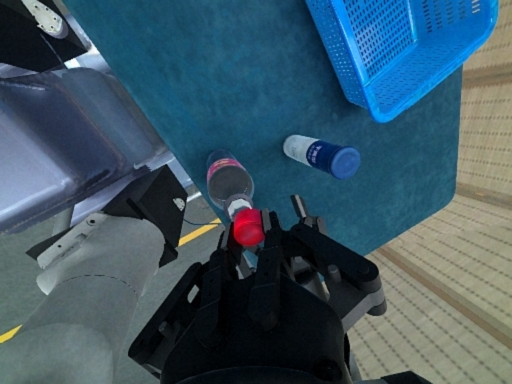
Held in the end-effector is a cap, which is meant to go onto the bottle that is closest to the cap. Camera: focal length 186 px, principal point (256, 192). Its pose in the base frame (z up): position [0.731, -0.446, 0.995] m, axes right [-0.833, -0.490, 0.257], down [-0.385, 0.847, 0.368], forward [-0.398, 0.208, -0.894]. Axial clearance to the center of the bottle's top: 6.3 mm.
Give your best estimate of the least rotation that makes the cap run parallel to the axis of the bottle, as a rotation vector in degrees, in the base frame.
[13, -5, 0]

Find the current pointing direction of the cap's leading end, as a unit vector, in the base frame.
[-0.09, -0.22, -0.97]

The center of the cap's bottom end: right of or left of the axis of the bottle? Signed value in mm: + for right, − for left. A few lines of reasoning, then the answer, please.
Leading end at (249, 220), bottle at (242, 216)
Gap along the axis ≈ 6.3 mm
Pushed straight on, it lands at (248, 217)
Its miss has a component of 5.1 px right
Scale that way ≈ 1.01 px/mm
Offset = 5.1 / 1.01 = 5.0 mm
Final answer: +5.0

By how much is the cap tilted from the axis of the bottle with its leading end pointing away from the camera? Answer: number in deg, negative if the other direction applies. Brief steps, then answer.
Leading end at (249, 220)
10 mm back along its center line: (250, 227)
If it were straight, that would be at (252, 226)
The difference has a component of 0.7 px farther from the camera
At about 0.9 px/mm, that's 0.7 / 0.9 = 0.8 mm
Its rear end leans asin(0.8 / 10) = 5° that way, so its leading end points closer to the camera
Final answer: -5

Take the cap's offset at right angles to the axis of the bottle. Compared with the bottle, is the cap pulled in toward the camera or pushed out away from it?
Pushed out

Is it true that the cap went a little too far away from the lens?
Yes

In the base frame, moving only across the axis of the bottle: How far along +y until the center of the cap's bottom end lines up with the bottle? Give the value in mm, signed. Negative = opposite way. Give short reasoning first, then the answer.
Move right ≈ -5.0 mm, along [-0.66, -0.75, 0.00]
Move farther from the camera ≈ -4.2 mm, along [-0.75, 0.66, 0.00]
y: -5.0 × -0.75 + -4.2 × 0.66 = 1.0 mm
Final answer: +1.0
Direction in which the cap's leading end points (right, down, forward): [-0.07, -0.51, 0.86]
